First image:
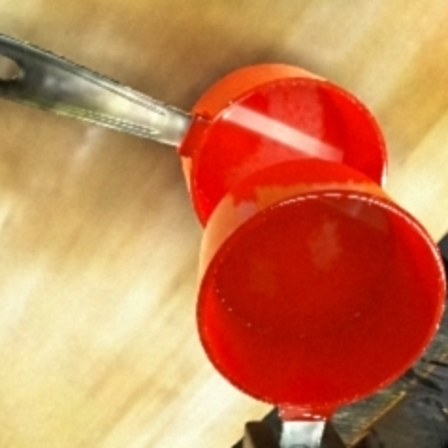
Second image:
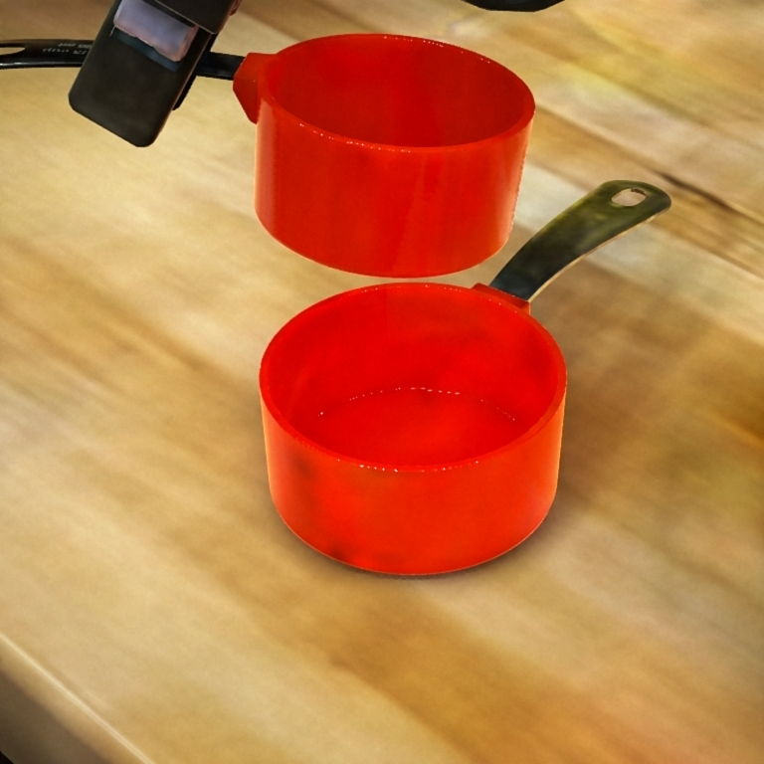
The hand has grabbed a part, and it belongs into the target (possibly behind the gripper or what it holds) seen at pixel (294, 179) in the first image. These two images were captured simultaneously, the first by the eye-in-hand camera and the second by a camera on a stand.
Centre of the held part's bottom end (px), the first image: (302, 255)
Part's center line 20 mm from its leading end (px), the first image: (317, 289)
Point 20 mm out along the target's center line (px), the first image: (313, 203)
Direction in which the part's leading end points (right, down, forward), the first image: [0.00, -0.58, 0.82]
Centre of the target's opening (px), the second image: (412, 371)
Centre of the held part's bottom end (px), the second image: (381, 218)
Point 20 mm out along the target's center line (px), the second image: (412, 302)
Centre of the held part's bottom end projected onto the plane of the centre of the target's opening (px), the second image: (383, 346)
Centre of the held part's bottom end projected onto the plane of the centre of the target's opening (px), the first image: (269, 202)
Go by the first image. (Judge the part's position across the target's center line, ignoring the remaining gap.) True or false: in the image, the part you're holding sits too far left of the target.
True
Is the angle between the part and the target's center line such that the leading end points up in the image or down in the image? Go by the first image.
Down
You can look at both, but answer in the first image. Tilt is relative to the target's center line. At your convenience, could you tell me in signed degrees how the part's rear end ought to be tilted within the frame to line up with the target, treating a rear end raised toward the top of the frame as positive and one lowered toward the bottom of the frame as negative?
-5°
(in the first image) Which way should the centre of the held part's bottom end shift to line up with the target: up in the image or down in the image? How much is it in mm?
Up, 8.5 mm
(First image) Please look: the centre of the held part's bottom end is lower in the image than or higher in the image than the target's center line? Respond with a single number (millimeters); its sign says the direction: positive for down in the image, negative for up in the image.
8.5
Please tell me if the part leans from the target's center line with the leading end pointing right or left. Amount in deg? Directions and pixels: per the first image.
Right, 8°
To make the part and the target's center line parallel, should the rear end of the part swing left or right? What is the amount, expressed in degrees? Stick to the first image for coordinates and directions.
Right, 8°
